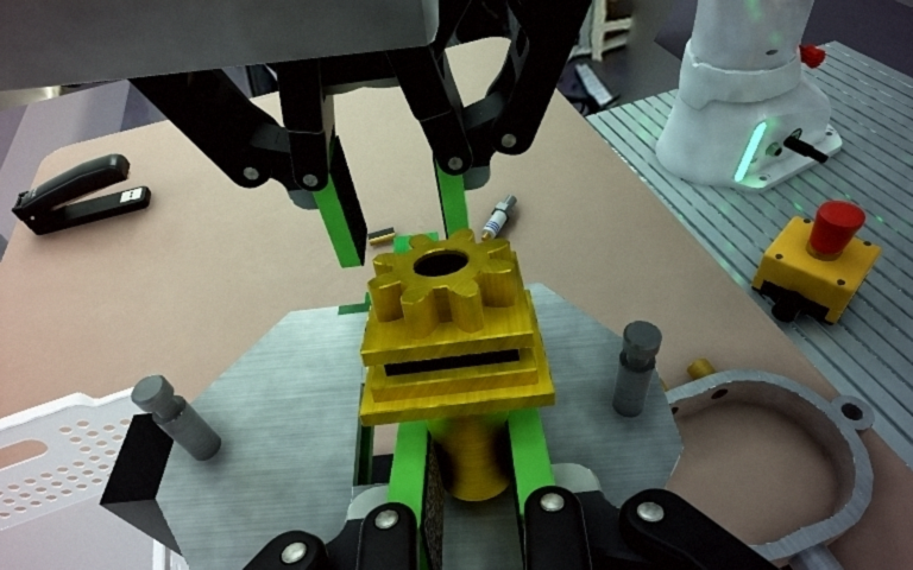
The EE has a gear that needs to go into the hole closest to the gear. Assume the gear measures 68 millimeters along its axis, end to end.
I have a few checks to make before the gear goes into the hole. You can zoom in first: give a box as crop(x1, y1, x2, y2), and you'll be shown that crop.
crop(230, 10, 790, 570)
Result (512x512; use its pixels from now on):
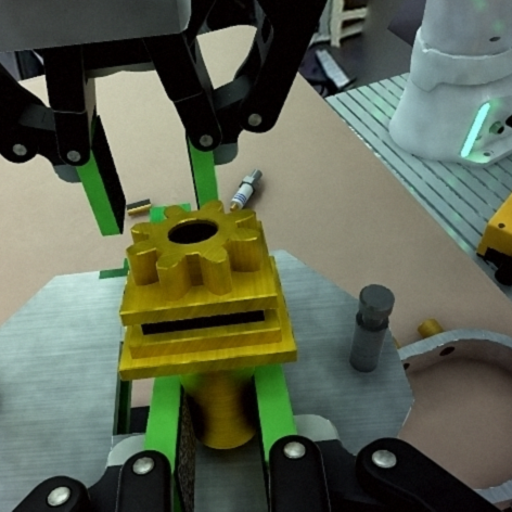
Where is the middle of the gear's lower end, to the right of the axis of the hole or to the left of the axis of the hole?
Right
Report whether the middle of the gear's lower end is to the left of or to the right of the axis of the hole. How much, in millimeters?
14.7 mm right
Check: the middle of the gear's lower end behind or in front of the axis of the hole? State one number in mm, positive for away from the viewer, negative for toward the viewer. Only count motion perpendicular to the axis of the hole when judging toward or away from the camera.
-25.2
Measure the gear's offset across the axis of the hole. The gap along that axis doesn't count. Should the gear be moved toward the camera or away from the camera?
away from the camera
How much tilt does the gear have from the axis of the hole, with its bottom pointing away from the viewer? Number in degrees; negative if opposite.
-16
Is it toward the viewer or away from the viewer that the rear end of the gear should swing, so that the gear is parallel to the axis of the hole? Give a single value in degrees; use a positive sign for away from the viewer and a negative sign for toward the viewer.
-16
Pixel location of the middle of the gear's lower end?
[225, 419]
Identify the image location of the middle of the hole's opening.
[167, 380]
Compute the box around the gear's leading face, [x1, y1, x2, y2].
[191, 393, 260, 449]
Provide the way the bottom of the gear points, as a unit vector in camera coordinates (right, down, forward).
[0.14, 0.85, 0.51]
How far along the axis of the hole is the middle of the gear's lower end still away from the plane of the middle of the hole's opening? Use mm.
9.4 mm
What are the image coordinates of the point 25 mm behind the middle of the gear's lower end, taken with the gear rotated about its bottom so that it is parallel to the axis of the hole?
[217, 381]
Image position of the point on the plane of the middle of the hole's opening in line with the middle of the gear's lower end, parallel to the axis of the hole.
[228, 431]
